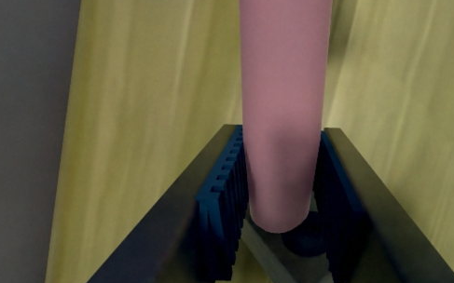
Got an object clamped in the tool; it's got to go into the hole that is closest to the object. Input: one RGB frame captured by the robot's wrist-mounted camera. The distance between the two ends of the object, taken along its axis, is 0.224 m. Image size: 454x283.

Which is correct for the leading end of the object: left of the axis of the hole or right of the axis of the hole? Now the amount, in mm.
Left, 12.7 mm
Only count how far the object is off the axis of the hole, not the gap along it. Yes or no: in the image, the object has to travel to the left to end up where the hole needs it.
No
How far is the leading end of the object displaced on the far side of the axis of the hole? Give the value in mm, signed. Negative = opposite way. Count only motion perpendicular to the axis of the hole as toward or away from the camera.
-2.4
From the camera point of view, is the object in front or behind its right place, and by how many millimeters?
In front, 2.4 mm
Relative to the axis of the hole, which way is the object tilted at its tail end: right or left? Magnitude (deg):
Right, 1°
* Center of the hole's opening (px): (309, 231)
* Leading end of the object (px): (279, 214)
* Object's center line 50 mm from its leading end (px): (281, 86)
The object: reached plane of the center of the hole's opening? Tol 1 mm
No
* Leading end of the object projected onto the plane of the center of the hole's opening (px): (280, 233)
